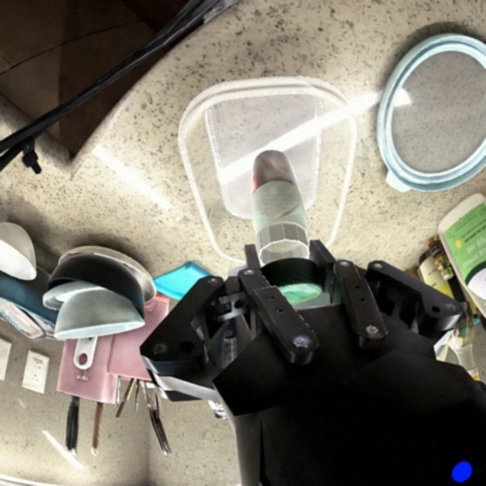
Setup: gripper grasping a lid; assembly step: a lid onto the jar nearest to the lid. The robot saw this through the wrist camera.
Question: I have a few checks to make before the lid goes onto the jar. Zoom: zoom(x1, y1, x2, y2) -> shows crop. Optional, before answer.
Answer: zoom(220, 190, 330, 300)
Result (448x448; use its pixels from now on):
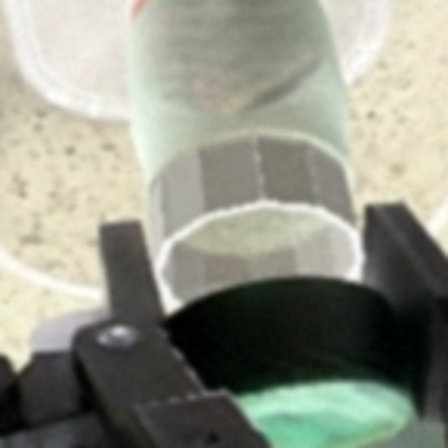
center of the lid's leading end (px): (269, 336)
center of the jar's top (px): (259, 267)
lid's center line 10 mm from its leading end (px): (279, 393)
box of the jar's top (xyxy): [154, 201, 363, 322]
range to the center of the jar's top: 17.3 cm
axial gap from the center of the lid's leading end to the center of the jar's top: 13 mm
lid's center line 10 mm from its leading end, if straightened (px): (276, 391)
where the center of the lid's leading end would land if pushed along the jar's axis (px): (260, 268)
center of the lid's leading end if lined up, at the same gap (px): (268, 336)

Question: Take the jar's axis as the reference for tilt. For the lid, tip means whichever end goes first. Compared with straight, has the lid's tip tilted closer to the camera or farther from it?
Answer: Closer to the camera.

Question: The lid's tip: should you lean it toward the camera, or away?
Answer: away

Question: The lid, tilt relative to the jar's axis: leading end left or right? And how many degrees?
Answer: 2° left
